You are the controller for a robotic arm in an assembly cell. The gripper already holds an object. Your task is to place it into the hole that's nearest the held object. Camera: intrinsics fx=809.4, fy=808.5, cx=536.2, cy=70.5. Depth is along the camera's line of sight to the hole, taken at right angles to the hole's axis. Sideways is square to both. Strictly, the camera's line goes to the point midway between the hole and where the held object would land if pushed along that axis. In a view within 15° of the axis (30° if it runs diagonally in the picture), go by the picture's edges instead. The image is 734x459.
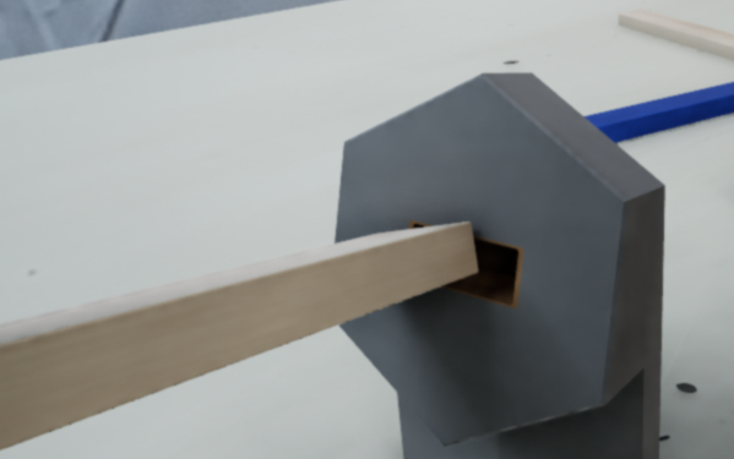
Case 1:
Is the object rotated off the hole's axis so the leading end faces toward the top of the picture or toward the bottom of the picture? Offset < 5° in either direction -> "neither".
neither

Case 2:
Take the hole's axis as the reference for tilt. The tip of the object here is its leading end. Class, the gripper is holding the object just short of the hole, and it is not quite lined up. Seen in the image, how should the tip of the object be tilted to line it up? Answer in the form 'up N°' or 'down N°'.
up 2°
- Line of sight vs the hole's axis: 35°
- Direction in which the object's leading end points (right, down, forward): [0.46, 0.03, 0.89]
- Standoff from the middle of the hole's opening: 1 mm

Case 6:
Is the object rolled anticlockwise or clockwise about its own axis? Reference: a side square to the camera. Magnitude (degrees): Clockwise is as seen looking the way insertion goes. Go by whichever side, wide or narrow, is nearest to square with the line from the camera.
8° clockwise

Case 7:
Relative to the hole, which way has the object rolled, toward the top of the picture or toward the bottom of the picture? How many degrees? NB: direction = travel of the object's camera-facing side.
18° up

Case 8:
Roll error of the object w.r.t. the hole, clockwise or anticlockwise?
Anticlockwise
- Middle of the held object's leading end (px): (426, 252)
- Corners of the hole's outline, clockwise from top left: (413, 223), (518, 249), (512, 305), (408, 275)
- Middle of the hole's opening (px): (461, 263)
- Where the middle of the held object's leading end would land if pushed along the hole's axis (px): (432, 250)
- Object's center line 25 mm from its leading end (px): (303, 288)

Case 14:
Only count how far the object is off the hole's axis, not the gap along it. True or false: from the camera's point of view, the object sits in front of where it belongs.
False
